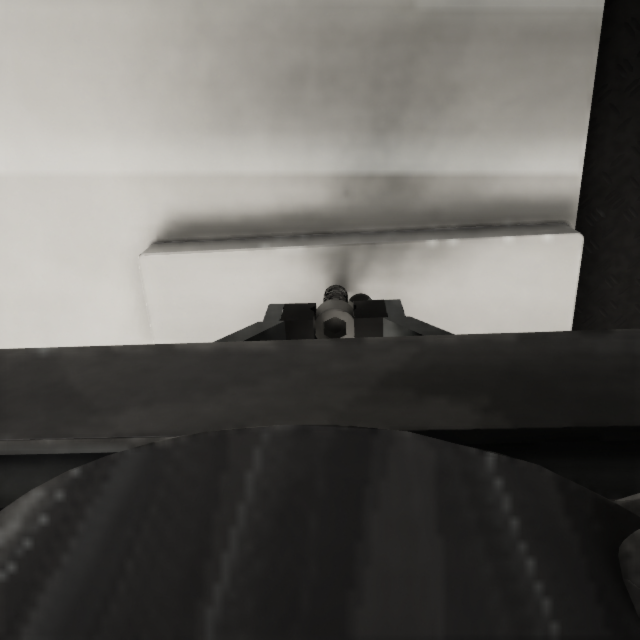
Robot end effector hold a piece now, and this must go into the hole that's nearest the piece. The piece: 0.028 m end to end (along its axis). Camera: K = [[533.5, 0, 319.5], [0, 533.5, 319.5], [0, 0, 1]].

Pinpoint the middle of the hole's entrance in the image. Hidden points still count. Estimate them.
x=360, y=305
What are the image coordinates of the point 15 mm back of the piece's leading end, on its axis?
x=335, y=311
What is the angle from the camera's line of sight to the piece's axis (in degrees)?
20.3
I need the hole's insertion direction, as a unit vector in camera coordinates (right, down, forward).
[0.02, -0.38, 0.92]
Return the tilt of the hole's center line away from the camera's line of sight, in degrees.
21.1
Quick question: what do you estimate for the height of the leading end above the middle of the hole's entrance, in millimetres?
2.1
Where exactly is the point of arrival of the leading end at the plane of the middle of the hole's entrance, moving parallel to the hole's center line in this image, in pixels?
x=335, y=293
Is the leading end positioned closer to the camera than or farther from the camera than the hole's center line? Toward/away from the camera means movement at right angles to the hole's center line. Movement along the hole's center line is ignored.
Closer
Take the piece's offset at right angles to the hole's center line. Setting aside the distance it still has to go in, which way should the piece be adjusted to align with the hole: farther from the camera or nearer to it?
Farther
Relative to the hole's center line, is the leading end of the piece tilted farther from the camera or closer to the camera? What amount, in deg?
0.4 degrees closer
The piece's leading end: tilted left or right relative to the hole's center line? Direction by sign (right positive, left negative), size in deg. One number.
1.0
